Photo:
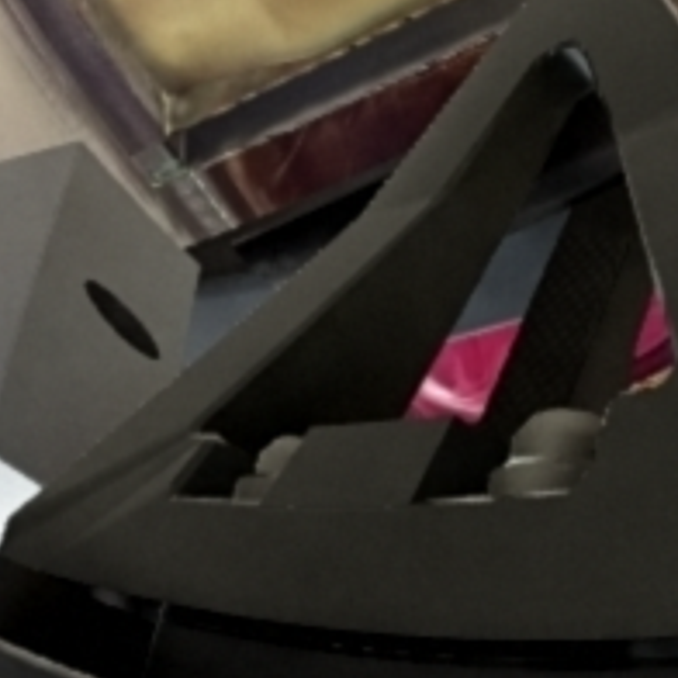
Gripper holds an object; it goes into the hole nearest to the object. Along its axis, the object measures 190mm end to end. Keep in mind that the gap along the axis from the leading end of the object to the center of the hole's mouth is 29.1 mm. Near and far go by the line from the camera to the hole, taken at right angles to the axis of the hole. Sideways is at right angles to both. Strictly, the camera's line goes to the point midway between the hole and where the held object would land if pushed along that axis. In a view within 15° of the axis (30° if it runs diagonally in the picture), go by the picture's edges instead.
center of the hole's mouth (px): (123, 321)
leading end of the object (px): (275, 277)
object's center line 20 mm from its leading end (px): (391, 230)
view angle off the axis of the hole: 51°
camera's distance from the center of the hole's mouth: 14.6 cm
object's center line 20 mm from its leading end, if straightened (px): (412, 246)
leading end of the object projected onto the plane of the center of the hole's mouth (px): (109, 307)
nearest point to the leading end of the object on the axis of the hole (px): (289, 292)
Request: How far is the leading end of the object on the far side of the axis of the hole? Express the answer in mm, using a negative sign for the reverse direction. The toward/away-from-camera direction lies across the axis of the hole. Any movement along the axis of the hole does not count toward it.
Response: -2.6
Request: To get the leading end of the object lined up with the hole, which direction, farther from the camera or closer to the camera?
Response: farther
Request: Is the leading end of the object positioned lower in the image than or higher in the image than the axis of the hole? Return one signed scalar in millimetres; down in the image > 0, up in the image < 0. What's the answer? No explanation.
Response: -2.3
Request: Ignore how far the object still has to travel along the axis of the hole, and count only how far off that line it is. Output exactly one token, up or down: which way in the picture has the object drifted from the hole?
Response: up
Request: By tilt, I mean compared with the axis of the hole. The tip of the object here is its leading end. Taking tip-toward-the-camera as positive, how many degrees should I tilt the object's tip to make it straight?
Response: 12 degrees
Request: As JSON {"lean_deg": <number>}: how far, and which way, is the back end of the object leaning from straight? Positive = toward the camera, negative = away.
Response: {"lean_deg": 12}
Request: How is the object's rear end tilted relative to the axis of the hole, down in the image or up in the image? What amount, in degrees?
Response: 7° up
